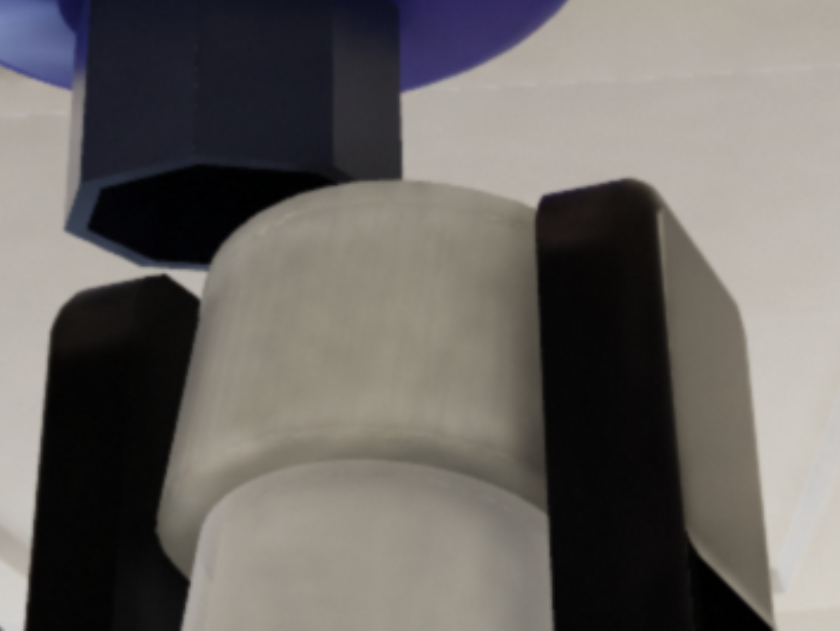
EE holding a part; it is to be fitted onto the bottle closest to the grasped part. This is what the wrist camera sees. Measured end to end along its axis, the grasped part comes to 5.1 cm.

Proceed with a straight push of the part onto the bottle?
Not yet. Tilt the part's rear end 8° right and 19° away from the camera, pivoting on its leading end. Move the part 12.0 mm left. Then push it straight on.
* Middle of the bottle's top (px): [232, 219]
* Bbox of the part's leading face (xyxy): [204, 177, 643, 448]
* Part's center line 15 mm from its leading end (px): [396, 535]
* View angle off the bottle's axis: 69°
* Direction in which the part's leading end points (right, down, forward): [0.10, -0.67, 0.73]
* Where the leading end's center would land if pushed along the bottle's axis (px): [417, 217]
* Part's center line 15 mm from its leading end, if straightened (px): [428, 568]
